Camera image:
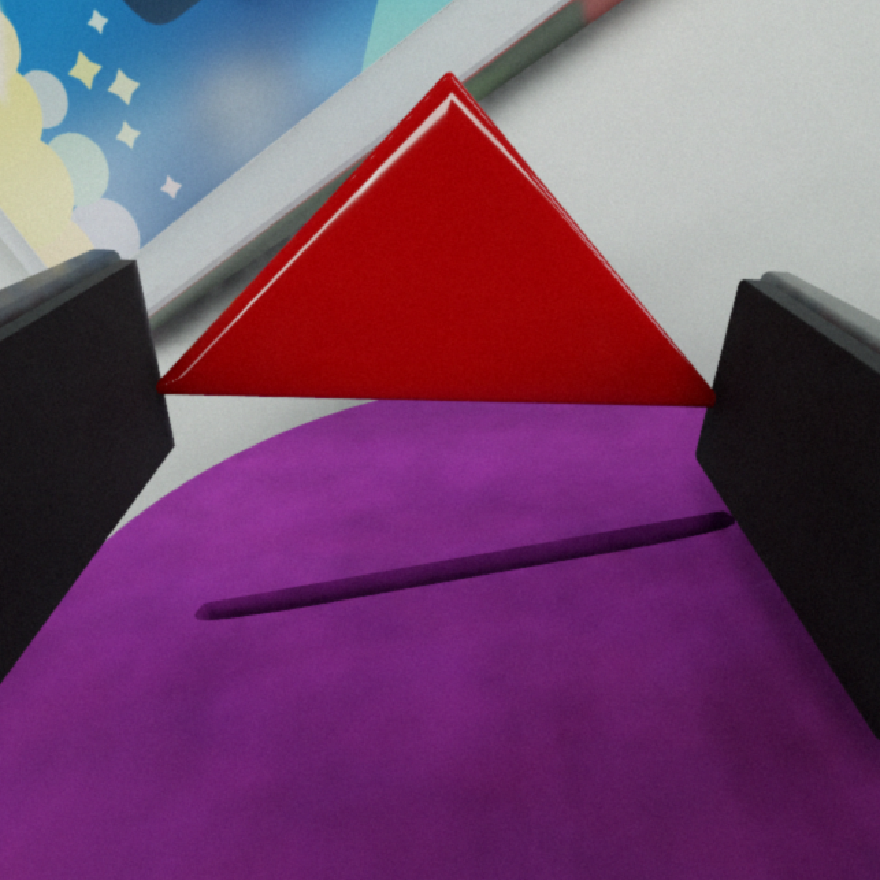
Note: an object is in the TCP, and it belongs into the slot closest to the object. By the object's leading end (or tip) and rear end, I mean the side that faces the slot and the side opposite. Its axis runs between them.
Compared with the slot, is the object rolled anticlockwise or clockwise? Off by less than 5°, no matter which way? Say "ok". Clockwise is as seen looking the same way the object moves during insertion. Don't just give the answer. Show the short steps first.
Across its leading end, its midline runs from (159, 393) to (715, 407)
Matched to the slot, that would run from (153, 397) to (709, 403)
So it's rolled about 3° clockwise
Answer: ok
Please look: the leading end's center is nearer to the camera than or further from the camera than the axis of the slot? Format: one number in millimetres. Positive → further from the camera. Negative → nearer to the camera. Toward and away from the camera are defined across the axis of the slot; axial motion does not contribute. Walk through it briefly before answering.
Leading end at (441, 400), slot at (465, 567)
Gap along the axis ≈ 24.5 mm
Pushed straight in, it lands at (465, 534)
Its miss has a component of 31.7 px further from the camera
Scale that way ≈ 3.87 px/mm
Offset = 31.7 / 3.87 = 8.2 mm
Answer: +8.2
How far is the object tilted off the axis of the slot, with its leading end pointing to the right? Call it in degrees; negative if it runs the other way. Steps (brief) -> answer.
Leading end at (441, 400)
30 mm back along its center line: (446, 177)
If it were straight, that would be at (401, 181)
The difference has a component of 46.6 px to the right
At about 7.89 px/mm, that's 46.6 / 7.89 = 5.9 mm
Its rear end leans asin(5.9 / 30) = 11° that way, so its leading end points to the left
Answer: -11
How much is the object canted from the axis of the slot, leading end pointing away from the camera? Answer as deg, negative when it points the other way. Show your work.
If it were straight, the object would be seen about 66° from end-on
It's seen about 75° from end-on
Its rear end leans 75 - 66 = 9° further from the camera, so its leading end points nearer to the camera
Answer: -9
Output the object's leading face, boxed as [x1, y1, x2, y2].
[155, 391, 719, 409]
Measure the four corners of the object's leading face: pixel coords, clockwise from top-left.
(155, 396), (163, 391), (711, 404), (719, 409)
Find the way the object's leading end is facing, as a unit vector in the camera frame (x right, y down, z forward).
[-0.03, 0.94, 0.35]
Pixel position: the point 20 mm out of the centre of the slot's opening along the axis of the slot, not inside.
(444, 455)
